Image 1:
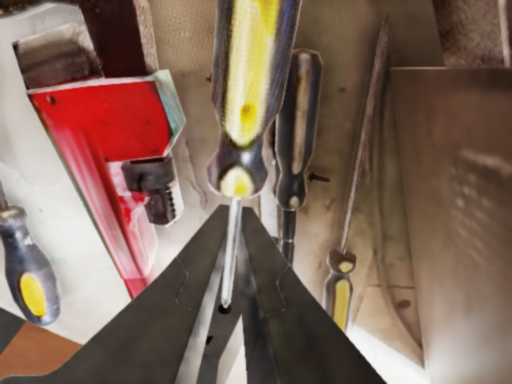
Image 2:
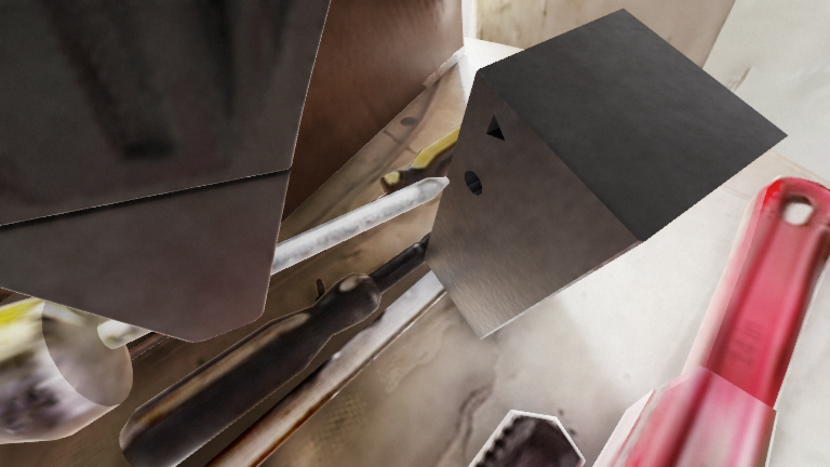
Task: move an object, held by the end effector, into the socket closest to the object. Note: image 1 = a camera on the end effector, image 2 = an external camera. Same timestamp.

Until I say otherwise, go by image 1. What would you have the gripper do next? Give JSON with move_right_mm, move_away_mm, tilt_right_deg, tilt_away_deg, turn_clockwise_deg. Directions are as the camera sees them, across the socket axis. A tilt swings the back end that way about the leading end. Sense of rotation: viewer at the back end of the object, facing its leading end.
{"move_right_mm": -0.1, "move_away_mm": 4.6, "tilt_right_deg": 0, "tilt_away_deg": 5, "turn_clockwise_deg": 0}
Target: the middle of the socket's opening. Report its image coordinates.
(224, 309)
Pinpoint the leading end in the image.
(225, 306)
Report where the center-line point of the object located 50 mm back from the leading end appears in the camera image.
(236, 220)
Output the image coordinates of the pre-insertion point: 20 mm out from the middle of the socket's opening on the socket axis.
(228, 278)
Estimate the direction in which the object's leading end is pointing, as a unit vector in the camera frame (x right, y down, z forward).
[-0.14, 0.83, 0.54]
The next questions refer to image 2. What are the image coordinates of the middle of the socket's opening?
(473, 182)
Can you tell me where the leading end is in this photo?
(447, 180)
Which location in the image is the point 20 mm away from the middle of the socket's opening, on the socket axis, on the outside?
(399, 222)
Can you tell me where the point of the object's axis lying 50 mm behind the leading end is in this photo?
(202, 287)
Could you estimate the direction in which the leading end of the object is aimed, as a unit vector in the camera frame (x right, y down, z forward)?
[0.84, -0.41, 0.35]
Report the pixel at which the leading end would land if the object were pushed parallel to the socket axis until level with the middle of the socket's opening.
(473, 167)
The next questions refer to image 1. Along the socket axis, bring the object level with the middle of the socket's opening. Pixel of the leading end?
(223, 317)
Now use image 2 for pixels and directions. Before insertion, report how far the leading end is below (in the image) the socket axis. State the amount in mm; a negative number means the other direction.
-3
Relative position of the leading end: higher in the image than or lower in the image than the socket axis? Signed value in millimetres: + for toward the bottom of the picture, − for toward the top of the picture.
-3
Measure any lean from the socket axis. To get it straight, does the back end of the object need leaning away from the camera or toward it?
Away from the camera
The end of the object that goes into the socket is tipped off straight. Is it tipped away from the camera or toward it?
away
